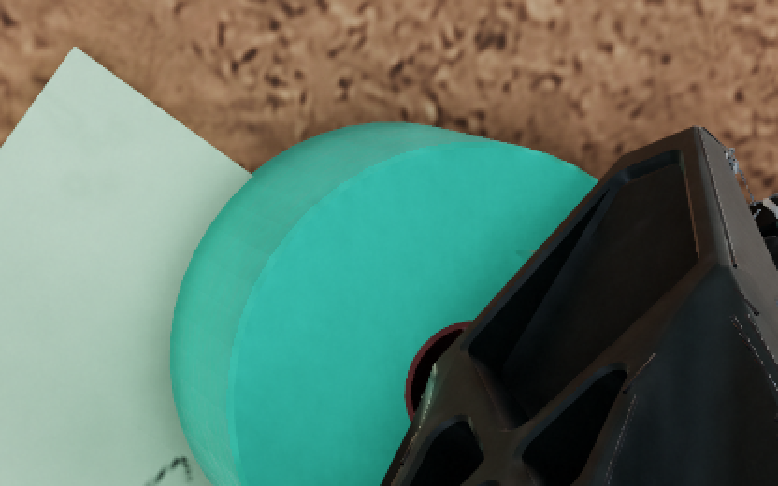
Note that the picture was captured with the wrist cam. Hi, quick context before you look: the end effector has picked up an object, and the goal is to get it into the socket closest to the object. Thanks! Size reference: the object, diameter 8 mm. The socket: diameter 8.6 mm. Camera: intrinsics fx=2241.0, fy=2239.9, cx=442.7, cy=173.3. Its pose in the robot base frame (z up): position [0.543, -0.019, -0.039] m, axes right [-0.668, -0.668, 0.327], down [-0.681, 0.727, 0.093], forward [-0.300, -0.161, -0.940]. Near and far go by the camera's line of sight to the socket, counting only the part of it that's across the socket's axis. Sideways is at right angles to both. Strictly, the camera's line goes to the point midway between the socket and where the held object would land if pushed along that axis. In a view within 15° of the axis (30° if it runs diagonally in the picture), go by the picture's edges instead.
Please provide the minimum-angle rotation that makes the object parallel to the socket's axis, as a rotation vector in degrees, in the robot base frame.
[-4, 9, 0]
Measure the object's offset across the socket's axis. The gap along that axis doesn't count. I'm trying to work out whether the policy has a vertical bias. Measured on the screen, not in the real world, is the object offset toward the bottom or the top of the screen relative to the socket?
Top
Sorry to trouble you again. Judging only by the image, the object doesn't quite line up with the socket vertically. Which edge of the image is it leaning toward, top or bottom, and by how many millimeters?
Top, 10 mm
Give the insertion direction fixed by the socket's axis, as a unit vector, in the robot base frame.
[0.00, 0.00, -1.00]
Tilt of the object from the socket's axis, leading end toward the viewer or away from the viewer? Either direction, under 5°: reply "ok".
toward
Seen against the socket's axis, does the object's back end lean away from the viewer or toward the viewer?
away
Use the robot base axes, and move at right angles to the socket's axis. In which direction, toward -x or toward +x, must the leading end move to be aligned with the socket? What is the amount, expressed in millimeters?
6 mm -x
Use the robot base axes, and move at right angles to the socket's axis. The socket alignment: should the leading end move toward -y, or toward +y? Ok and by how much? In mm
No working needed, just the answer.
8 mm +y
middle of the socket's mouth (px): (471, 389)
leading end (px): (515, 251)
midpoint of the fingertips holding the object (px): (722, 193)
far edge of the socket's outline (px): (524, 412)
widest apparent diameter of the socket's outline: 127 px
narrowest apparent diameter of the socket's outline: 116 px
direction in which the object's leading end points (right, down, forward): [-0.48, -0.15, 0.86]
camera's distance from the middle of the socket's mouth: 15.4 cm
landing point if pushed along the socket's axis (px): (497, 245)
